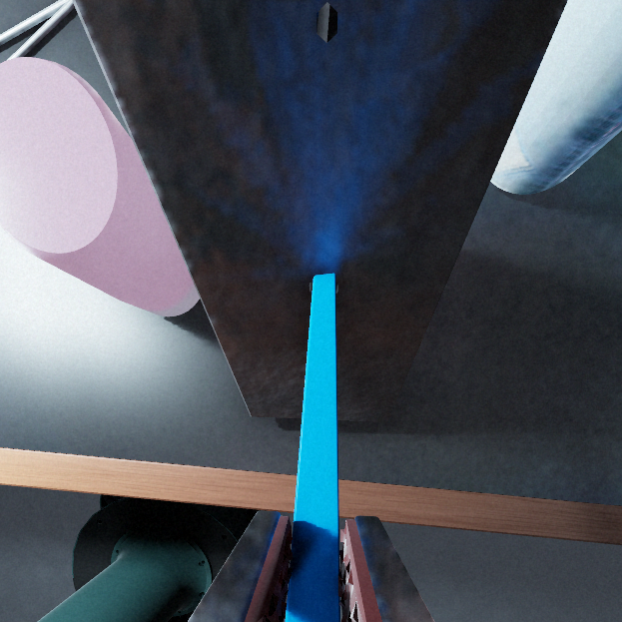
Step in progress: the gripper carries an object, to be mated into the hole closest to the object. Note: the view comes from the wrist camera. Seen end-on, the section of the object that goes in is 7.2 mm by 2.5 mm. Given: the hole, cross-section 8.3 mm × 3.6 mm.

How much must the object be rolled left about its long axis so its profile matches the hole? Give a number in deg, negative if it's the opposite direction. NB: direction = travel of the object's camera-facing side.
3
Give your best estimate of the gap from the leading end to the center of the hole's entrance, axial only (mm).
1.6
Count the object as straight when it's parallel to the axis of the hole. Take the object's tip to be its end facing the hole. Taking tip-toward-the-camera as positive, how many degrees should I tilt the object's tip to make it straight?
-5 degrees
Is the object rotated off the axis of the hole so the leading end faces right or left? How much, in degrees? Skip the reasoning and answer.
1° left
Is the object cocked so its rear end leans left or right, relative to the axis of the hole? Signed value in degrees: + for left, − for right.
-1
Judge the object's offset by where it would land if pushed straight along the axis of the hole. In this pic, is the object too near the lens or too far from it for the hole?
Too near
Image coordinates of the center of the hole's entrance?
(323, 288)
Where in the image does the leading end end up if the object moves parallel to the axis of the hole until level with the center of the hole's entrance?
(325, 271)
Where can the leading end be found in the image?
(324, 276)
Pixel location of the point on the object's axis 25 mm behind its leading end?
(321, 361)
